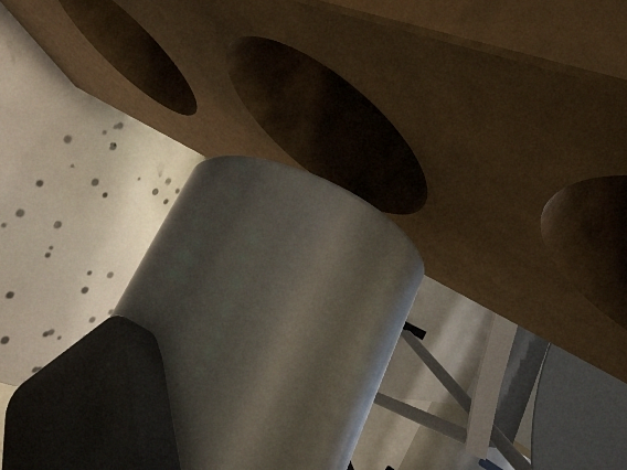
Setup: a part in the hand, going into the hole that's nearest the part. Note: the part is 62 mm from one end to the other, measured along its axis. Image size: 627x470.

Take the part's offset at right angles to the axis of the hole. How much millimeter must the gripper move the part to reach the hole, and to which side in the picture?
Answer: 8.1 mm to the left
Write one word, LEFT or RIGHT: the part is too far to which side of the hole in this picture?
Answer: RIGHT
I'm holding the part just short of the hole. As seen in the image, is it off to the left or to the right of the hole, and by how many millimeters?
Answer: To the right, 8.1 mm
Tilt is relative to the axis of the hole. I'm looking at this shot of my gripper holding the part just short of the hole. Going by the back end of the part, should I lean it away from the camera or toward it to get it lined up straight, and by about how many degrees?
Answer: Away from the camera, 6°
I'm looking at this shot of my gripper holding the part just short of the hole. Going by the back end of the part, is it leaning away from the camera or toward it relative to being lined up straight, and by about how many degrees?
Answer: Toward the camera, 6°
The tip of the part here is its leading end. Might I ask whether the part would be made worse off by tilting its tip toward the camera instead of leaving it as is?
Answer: No
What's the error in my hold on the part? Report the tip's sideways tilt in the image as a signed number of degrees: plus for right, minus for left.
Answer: -13°
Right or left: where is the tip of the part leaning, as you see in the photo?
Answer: left
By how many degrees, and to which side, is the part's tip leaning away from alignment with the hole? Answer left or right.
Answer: 13 degrees, left
